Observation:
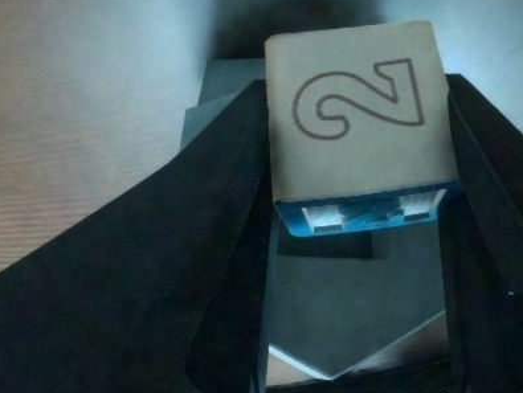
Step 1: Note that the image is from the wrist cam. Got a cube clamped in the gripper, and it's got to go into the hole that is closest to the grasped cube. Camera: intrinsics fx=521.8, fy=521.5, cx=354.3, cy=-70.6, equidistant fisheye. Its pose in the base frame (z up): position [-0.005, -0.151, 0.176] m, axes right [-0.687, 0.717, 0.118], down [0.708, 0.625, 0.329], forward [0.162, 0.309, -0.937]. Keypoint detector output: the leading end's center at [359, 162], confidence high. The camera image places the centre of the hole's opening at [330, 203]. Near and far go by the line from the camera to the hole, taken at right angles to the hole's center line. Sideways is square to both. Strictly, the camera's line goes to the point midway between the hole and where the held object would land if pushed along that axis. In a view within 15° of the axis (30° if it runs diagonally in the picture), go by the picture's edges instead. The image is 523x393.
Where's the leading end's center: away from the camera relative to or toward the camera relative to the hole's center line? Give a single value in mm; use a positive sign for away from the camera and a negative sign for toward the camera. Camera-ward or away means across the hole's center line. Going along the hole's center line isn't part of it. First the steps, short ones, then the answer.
Leading end at [359, 162], hole at [330, 203]
Gap along the axis ≈ 36.4 mm
Pushed straight in, it lands at [327, 211]
Its miss has a component of 8.6 px toward the camera
Scale that way ≈ 3.39 px/mm
Offset = 8.6 / 3.39 = 2.5 mm
So: -2.5
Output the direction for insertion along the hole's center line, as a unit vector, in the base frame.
[0.77, 0.50, -0.39]
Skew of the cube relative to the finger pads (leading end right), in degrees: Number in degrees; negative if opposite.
-1
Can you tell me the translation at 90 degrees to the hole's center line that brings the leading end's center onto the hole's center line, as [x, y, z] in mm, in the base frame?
[-1.2, 0.2, -2.2]
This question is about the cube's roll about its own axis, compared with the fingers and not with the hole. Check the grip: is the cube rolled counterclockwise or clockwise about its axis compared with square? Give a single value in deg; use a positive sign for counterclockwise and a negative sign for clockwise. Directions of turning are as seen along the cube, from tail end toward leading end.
6
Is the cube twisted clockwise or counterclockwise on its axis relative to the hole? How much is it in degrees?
counterclockwise, 6°
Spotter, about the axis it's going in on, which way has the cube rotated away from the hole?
Counterclockwise
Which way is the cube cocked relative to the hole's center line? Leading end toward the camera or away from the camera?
away
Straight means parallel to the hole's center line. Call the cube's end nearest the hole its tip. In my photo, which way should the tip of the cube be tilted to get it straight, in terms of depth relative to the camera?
Toward the camera
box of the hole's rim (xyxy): [269, 147, 390, 258]
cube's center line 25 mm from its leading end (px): [360, 115]
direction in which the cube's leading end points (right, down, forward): [0.00, 0.69, 0.72]
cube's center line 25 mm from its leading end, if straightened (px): [392, 106]
